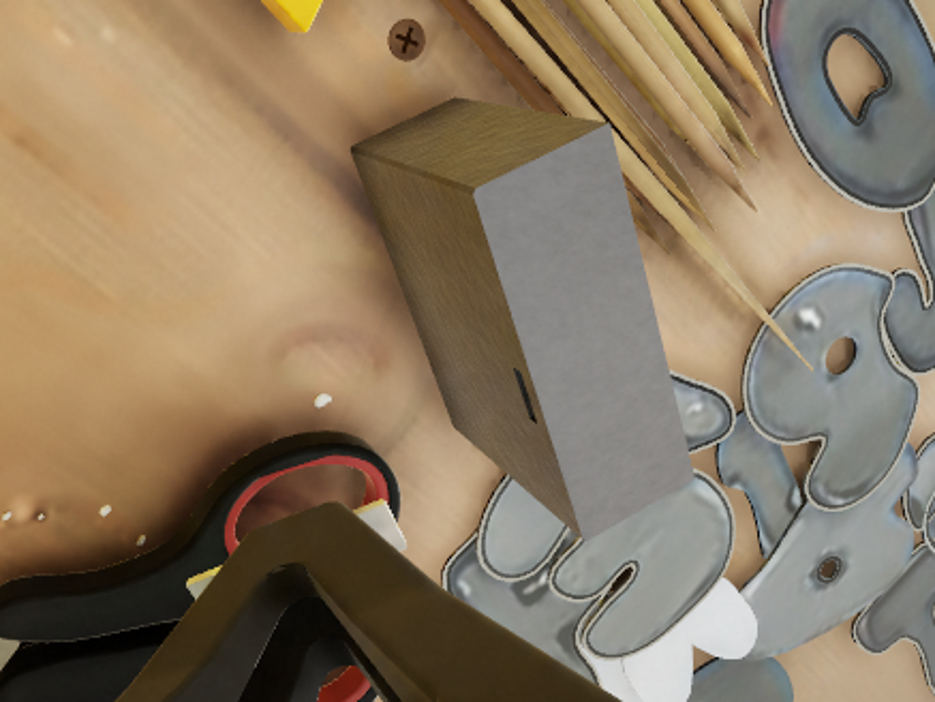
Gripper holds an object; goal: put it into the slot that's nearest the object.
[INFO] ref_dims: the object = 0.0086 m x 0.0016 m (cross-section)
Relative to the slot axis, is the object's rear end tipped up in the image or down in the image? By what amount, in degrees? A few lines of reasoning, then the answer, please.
Leading end at (397, 523)
10 mm back along its center line: (330, 550)
If it were straight, that would be at (333, 558)
The difference has a component of 7.6 px up in the image
At about 7.32 px/mm, that's 7.6 / 7.32 = 1.0 mm
Its rear end leans asin(1.0 / 10) = 6° that way, so its leading end points down in the image
Final answer: up, 6°
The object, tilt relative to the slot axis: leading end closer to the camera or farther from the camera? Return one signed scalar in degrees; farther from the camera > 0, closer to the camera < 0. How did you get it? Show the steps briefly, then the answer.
If it were straight, the object would be seen about 82° from end-on
It's seen about 94° from end-on
Its rear end leans 94 - 82 = 12° farther from the camera, so its leading end points closer to the camera
Final answer: -12
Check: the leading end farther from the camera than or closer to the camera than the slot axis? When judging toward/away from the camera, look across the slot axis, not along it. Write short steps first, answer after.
Leading end at (397, 523), slot at (525, 395)
Gap along the axis ≈ 26.7 mm
Pushed straight in, it lands at (559, 433)
Its miss has a component of 11.3 px closer to the camera
Scale that way ≈ 2.16 px/mm
Offset = 11.3 / 2.16 = 5.2 mm
Final answer: closer
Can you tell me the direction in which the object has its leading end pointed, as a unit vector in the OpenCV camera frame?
[0.92, -0.39, -0.05]
